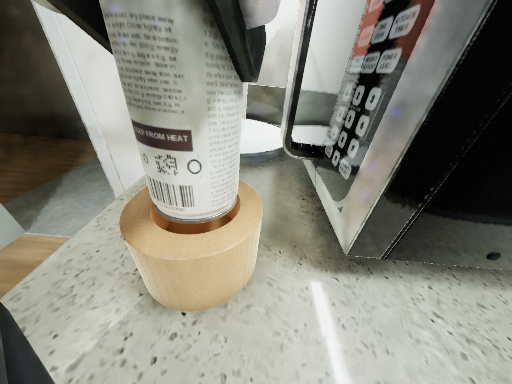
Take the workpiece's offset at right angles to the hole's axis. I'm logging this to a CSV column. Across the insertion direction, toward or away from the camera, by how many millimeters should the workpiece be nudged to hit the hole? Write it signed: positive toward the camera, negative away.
3.2

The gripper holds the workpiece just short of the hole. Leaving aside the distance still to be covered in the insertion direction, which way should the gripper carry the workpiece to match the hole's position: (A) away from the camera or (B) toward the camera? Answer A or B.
B
